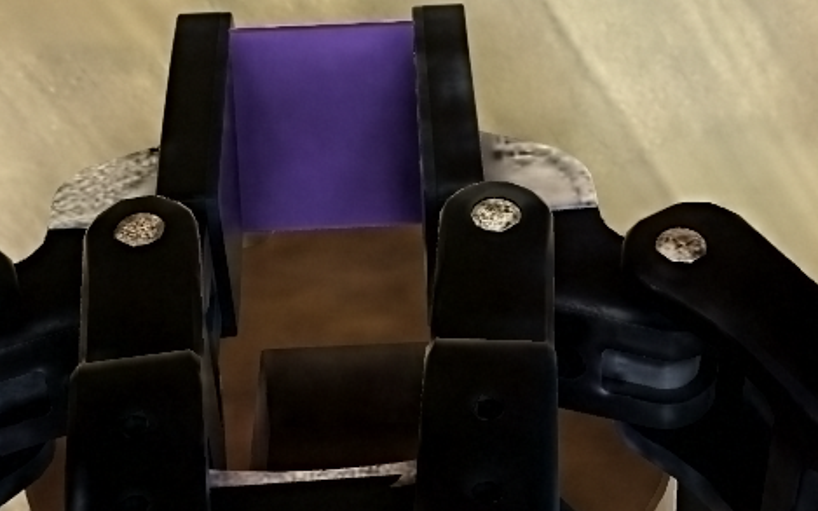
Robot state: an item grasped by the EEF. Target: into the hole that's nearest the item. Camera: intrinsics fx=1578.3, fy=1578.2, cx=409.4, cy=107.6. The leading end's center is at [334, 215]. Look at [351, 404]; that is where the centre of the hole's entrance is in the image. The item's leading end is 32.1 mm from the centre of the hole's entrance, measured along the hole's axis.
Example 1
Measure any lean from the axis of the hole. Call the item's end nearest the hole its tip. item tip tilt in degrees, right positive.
-1.9
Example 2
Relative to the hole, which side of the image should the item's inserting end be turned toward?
Right
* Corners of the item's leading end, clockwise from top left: [245, 207], [426, 199], [435, 224], [230, 234]
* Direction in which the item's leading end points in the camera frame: [0.04, 1.00, 0.07]
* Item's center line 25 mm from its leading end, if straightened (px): [321, 47]
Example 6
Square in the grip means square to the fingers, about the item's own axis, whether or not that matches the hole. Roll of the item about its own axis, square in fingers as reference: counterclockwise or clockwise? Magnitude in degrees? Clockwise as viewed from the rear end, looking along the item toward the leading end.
Counterclockwise, 1.0°
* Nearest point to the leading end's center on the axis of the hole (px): [336, 214]
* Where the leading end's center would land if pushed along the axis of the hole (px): [349, 405]
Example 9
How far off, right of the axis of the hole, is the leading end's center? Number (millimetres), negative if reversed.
-0.2
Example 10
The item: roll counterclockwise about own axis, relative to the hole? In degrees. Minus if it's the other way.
1.9
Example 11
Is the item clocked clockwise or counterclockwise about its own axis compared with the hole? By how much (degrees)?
Counterclockwise, 1.9°
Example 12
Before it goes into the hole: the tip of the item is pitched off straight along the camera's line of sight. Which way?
Toward the lens
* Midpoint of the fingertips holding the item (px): [328, 70]
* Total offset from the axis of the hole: 0.3 mm
